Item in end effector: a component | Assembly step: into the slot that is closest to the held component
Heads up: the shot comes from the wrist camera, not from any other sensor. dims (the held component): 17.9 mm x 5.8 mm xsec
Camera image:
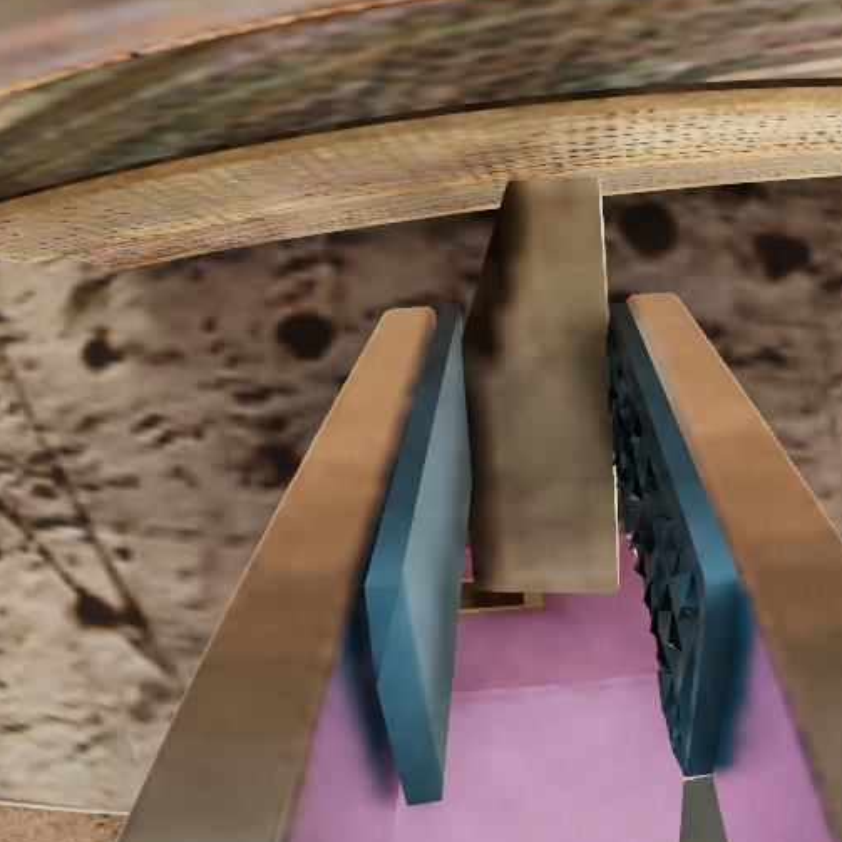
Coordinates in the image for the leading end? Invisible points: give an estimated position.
x=547, y=582

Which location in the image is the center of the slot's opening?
x=452, y=596

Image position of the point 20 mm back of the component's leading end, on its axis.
x=539, y=432

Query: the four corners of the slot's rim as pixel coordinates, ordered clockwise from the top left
x=384, y=587, x=522, y=577, x=525, y=604, x=379, y=614

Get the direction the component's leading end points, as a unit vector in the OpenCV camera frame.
[0.06, 0.97, 0.24]

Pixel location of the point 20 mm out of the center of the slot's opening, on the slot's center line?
x=437, y=461

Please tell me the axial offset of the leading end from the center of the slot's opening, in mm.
5.1

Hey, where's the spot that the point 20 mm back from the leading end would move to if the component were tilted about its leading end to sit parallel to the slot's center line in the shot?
x=538, y=433

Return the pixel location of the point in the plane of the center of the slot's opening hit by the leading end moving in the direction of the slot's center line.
x=549, y=616

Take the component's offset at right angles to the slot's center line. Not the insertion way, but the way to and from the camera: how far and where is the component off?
7.5 mm too close to the camera

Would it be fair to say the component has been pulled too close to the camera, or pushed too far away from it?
pulled

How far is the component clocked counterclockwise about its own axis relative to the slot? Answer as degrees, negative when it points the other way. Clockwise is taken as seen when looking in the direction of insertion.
-11.4

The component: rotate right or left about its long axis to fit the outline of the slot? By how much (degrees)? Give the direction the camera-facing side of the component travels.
11.4° right

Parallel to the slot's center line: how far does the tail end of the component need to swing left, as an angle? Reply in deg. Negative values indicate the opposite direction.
0.2

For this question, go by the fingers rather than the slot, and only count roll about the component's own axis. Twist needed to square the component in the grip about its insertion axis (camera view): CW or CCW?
CCW

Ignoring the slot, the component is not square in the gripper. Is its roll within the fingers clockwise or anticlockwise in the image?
Clockwise

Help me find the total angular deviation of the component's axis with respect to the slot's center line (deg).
0.9

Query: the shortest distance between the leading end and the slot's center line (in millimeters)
14.8
